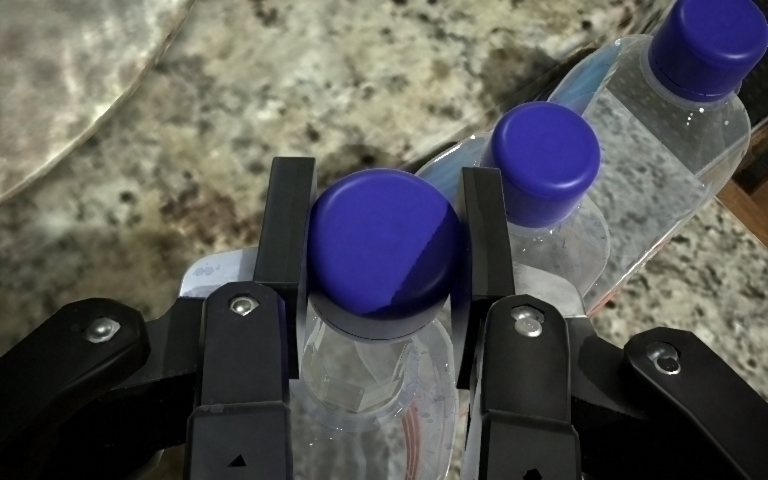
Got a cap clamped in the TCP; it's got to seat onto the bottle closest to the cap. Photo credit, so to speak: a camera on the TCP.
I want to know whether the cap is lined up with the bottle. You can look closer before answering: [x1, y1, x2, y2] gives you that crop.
[250, 80, 540, 370]
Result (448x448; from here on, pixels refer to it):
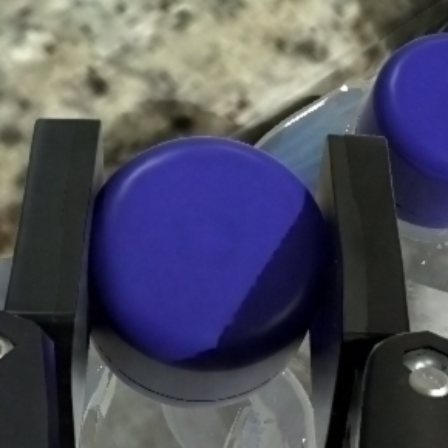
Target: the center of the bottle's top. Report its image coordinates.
x=171, y=406
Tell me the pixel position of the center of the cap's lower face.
x=196, y=299
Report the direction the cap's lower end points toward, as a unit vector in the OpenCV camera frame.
[-0.08, 0.37, 0.93]
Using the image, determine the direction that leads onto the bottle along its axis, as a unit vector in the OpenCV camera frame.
[-0.11, 0.41, 0.90]
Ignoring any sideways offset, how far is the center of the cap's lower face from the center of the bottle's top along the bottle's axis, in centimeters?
2.82 cm
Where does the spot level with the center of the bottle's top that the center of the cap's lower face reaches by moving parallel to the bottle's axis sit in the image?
x=176, y=370
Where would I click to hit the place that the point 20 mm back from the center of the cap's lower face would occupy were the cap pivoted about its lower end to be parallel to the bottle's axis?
x=214, y=233
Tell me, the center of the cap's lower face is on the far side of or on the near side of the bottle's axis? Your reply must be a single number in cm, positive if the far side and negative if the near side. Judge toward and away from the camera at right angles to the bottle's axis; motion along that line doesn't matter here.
0.56
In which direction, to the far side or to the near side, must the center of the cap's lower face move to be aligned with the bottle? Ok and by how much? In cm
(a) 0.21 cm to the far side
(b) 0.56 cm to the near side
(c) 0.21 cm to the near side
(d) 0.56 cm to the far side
b
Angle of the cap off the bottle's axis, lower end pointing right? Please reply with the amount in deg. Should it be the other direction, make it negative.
1.2
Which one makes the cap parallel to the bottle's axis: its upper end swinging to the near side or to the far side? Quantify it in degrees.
far side, 3.3°
